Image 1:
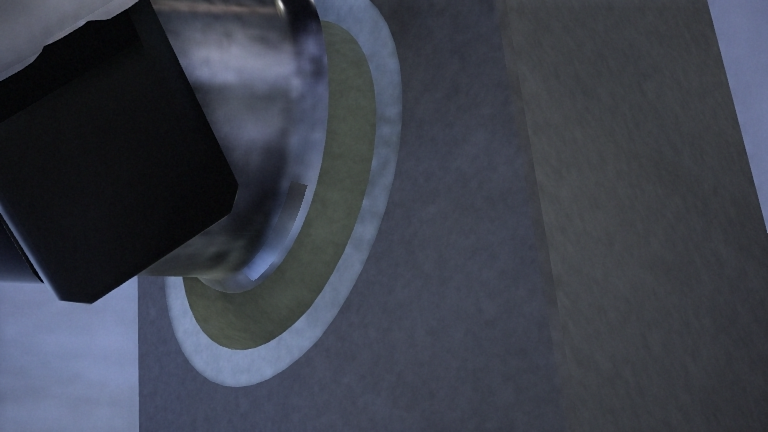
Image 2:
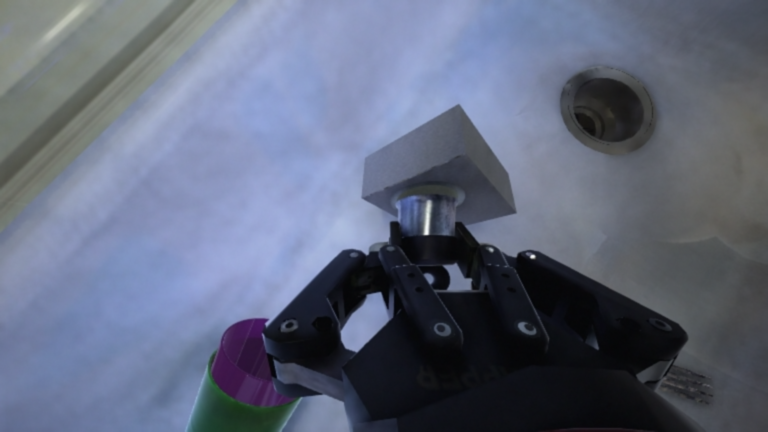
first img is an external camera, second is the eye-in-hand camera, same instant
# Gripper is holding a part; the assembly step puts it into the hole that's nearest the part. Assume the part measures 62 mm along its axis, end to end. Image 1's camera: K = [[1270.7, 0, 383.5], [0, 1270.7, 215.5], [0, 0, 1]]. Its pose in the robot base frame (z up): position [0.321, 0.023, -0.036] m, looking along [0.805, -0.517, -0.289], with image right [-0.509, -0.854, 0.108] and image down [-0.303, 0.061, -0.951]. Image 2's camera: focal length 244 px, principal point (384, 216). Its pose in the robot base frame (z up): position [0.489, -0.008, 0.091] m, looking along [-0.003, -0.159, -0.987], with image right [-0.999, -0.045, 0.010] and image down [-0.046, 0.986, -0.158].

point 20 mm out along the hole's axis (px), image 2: (427, 226)
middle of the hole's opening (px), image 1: (268, 182)
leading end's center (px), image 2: (426, 203)

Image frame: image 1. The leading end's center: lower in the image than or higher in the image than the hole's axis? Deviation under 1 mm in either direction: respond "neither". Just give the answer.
higher

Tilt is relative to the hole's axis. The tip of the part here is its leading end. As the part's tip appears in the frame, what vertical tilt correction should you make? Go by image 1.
Tip tilted down

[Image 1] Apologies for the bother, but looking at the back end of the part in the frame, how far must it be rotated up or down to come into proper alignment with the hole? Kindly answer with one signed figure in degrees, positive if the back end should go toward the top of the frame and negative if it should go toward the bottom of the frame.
+11°
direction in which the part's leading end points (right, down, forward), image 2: [0.03, -0.97, 0.24]
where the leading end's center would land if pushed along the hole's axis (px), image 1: (278, 135)
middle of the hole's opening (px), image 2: (426, 201)
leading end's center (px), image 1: (242, 124)
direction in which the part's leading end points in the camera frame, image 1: [0.83, 0.02, 0.55]
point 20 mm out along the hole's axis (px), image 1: (124, 144)
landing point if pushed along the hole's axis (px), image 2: (426, 196)

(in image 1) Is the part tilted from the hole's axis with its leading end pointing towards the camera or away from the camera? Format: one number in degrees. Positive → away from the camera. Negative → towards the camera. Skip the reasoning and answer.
-1

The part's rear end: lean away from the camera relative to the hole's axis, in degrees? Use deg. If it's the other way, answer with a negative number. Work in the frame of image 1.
1
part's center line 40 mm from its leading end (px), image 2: (427, 262)
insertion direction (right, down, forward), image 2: [0.04, -0.90, 0.43]
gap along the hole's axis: 5.4 mm

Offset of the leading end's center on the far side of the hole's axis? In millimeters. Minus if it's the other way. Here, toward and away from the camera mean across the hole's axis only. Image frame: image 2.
-6.1

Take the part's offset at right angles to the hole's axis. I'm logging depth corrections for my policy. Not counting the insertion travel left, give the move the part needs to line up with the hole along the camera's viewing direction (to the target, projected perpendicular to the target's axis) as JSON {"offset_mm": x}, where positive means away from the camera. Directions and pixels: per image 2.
{"offset_mm": 6.1}

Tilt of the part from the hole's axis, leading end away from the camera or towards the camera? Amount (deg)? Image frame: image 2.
towards, 11°
